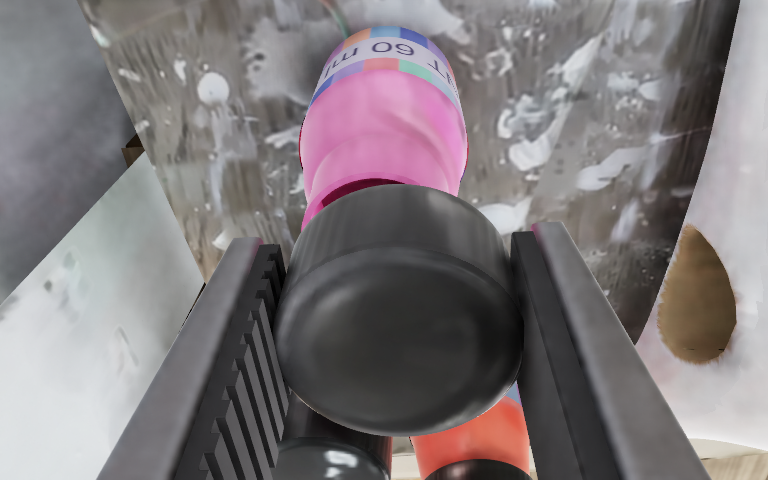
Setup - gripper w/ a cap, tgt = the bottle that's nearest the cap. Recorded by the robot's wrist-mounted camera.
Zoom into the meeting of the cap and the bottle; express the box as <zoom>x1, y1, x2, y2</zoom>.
<zoom>210, 60, 570, 420</zoom>
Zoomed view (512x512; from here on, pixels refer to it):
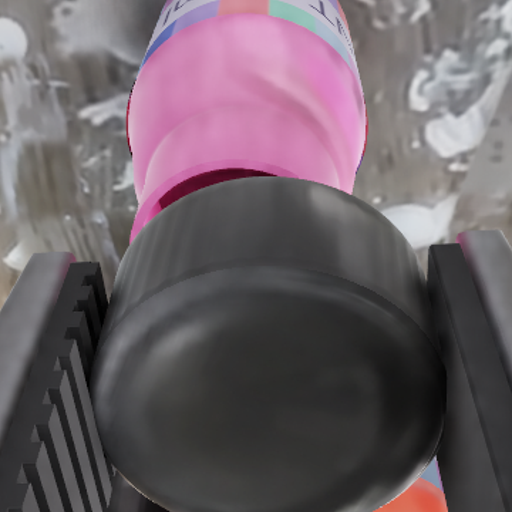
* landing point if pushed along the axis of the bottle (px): (270,246)
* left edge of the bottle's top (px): (128,252)
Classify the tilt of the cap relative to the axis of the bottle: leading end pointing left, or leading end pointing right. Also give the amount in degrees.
0°
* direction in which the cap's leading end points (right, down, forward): [0.03, -0.54, 0.84]
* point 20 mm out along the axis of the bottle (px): (230,357)
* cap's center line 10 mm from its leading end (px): (268,372)
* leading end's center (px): (269,314)
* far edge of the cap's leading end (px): (263,428)
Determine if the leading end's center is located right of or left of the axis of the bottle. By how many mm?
4.2 mm right
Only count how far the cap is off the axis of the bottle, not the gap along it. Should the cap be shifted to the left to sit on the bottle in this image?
Yes
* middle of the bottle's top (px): (237,256)
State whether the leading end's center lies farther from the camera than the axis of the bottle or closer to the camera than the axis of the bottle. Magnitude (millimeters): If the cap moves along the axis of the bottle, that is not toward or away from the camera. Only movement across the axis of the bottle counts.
1.8 mm closer
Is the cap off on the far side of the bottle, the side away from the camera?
No
